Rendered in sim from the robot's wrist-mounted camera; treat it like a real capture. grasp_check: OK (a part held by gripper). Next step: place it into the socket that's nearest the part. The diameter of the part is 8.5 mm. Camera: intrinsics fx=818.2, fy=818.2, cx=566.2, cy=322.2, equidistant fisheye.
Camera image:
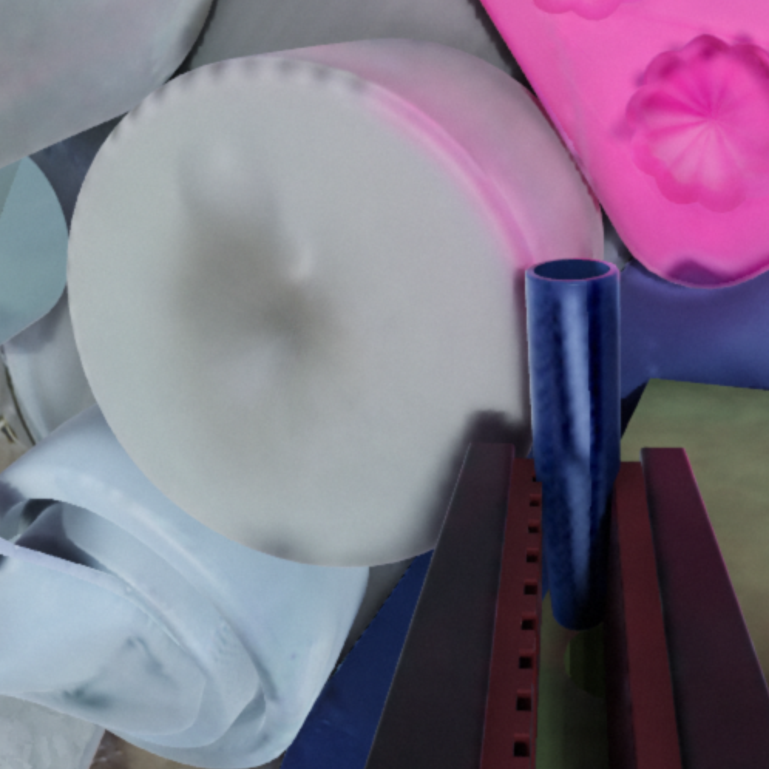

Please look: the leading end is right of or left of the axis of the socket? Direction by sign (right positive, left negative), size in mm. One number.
-5

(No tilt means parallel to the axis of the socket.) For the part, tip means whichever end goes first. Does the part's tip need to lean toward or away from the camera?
It needs to lean away from the camera.

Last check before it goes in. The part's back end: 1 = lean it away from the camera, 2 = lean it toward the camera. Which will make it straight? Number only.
2

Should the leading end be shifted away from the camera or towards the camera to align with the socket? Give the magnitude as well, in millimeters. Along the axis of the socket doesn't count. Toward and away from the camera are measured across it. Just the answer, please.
2 mm towards

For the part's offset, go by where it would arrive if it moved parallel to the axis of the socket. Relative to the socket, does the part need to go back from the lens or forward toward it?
Forward toward the lens, 2 mm.

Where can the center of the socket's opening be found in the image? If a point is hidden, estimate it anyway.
(622, 658)

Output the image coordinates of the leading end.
(580, 618)

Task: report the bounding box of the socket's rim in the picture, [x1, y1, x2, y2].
[564, 620, 680, 700]

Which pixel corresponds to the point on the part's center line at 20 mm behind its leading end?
(576, 464)

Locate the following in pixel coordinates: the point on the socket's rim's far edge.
(621, 619)

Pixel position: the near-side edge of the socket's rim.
(623, 701)

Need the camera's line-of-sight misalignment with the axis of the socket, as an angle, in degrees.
45

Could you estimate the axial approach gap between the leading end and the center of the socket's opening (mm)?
4

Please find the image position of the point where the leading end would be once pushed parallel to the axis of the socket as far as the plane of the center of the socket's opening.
(581, 646)

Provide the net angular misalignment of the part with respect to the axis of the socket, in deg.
3
